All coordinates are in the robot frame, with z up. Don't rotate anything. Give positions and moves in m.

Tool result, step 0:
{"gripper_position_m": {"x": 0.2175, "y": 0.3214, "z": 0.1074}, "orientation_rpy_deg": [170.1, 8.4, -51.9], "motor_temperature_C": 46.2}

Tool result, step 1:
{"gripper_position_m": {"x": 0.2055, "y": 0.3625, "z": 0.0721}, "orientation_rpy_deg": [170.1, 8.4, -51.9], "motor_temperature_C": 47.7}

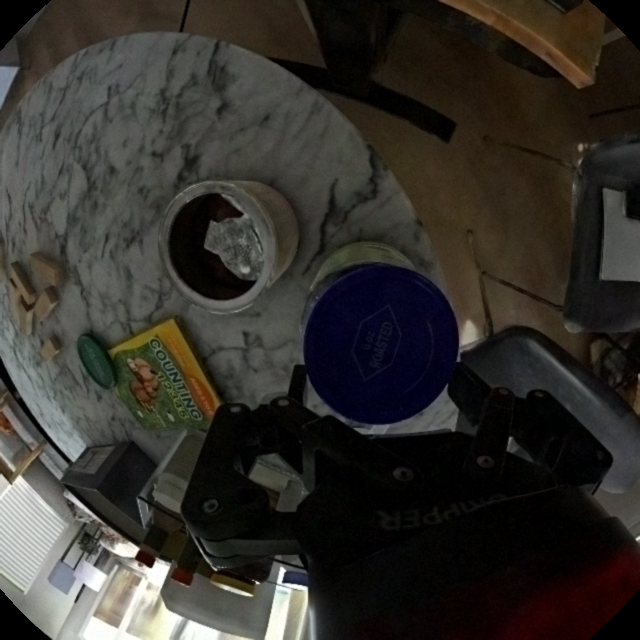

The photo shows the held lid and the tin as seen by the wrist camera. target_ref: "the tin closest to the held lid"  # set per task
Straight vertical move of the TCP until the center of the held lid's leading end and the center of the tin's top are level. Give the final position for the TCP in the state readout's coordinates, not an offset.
{"x": 0.2055, "y": 0.3625, "z": 0.0541}
